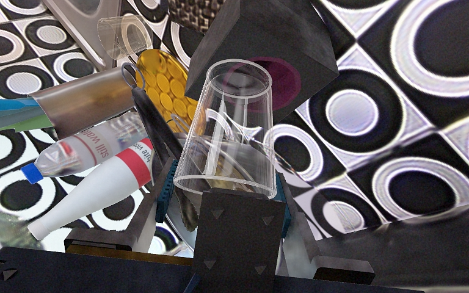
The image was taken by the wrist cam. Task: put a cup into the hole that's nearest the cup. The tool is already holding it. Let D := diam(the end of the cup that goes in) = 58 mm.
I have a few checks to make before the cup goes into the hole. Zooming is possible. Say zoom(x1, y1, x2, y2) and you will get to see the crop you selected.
zoom(90, 0, 340, 250)
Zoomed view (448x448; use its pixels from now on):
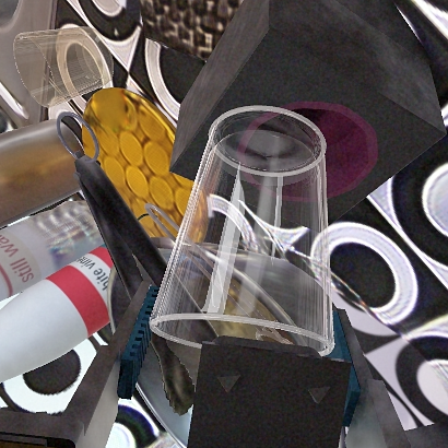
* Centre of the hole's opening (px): (306, 157)
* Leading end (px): (267, 143)
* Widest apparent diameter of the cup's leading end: 118 px
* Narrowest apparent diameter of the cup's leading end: 68 px
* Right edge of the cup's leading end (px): (326, 147)
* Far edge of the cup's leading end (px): (270, 173)
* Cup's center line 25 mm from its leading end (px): (260, 193)
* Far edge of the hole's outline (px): (305, 198)
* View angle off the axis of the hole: 46 deg
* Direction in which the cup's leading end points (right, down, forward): [0.12, -0.93, 0.34]
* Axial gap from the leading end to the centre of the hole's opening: 6.5 mm
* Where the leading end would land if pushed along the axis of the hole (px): (267, 132)
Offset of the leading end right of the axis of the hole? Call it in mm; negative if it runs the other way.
-18.1
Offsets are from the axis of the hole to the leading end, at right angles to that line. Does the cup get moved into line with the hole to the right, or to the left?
right
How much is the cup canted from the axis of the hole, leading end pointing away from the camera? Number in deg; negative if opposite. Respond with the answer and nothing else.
-12
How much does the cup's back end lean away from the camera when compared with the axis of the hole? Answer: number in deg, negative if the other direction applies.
12
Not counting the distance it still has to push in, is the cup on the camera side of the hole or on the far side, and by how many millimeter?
On the camera side, 16.3 mm.
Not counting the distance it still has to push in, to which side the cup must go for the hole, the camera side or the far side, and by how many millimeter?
To the far side, 16.3 mm.
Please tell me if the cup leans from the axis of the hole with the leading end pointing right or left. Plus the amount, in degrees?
6 deg right
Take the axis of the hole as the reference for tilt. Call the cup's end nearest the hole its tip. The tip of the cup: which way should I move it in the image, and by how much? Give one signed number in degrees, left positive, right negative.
6°
